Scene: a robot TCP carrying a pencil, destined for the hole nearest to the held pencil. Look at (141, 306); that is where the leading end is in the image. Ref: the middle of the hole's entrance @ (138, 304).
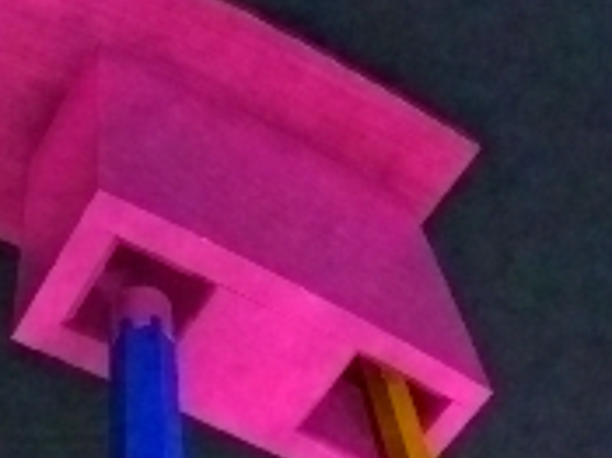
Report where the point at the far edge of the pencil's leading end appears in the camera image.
(142, 330)
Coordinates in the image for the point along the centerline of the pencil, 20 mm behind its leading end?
(143, 372)
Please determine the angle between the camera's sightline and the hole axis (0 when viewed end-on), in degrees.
28.6
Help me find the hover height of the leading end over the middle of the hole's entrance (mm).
1.2
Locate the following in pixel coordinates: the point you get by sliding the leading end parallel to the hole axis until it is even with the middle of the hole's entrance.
(141, 303)
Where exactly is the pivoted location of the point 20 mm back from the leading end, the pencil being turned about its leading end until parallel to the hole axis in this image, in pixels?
(144, 363)
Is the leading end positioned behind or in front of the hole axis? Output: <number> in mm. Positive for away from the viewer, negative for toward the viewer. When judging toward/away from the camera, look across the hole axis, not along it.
-0.1
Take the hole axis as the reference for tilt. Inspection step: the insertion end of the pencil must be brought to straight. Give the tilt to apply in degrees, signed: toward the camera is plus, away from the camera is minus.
-5.1°
